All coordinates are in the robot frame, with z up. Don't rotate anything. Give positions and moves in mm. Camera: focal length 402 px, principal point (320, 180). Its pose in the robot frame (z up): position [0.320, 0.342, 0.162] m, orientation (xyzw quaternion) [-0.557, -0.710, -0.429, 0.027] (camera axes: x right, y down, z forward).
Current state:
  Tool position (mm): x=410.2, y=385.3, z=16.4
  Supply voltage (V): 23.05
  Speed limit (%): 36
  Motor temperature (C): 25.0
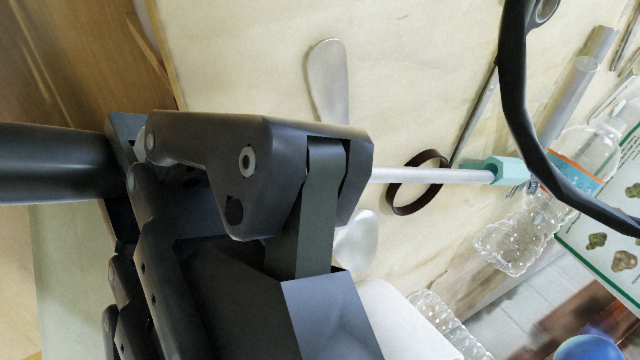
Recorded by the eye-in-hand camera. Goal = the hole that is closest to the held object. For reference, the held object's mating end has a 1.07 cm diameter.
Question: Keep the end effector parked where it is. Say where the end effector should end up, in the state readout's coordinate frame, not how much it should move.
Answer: x=410.2, y=385.3, z=16.4
